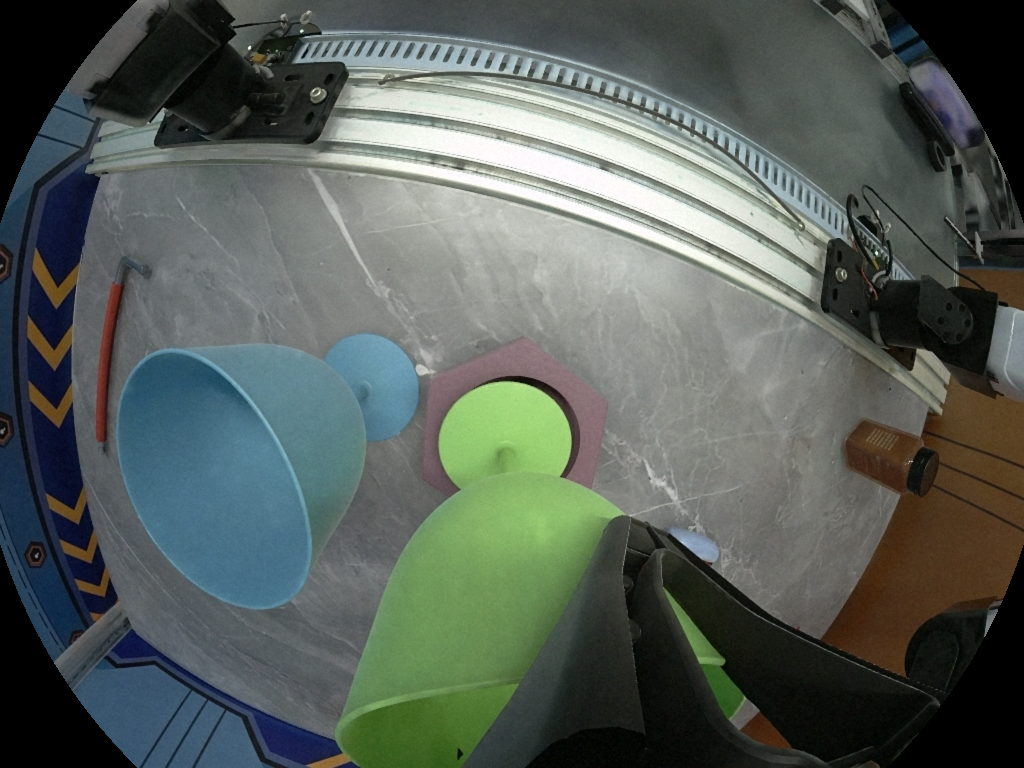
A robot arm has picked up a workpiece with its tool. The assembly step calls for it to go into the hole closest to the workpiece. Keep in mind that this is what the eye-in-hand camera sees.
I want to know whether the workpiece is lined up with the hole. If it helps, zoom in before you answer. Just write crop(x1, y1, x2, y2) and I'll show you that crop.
crop(260, 220, 750, 710)
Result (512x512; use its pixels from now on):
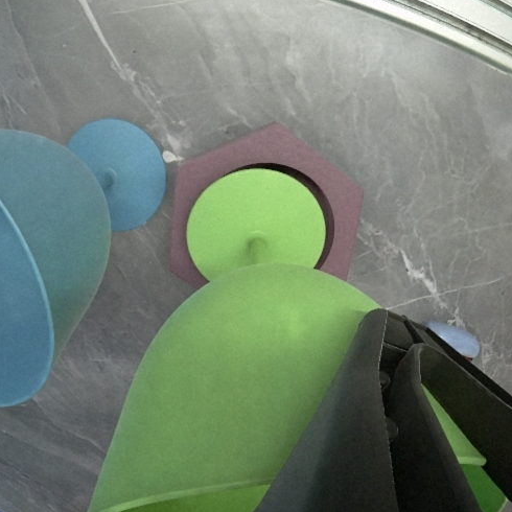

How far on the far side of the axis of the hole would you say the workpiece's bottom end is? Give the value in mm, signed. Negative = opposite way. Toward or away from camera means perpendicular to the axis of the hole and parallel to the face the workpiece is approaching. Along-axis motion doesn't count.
-0.6

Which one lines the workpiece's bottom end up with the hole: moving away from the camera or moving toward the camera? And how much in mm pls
Away, 0.6 mm
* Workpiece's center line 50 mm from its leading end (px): [262, 283]

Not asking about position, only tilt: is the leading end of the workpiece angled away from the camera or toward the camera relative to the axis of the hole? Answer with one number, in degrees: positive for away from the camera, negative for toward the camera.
-4
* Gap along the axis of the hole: 5.9 mm
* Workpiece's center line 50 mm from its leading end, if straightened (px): [259, 276]
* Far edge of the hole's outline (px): [272, 294]
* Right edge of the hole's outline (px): [334, 223]
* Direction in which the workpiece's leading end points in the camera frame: [-0.07, -0.24, 0.97]
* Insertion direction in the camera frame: [-0.05, -0.17, 0.98]

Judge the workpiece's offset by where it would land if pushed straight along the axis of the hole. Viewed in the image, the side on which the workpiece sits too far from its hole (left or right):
Left

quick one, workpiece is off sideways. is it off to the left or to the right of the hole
to the left
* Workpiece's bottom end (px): [256, 236]
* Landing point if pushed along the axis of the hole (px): [256, 232]
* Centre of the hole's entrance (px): [265, 232]

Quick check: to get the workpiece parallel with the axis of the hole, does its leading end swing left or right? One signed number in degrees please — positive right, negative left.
+1
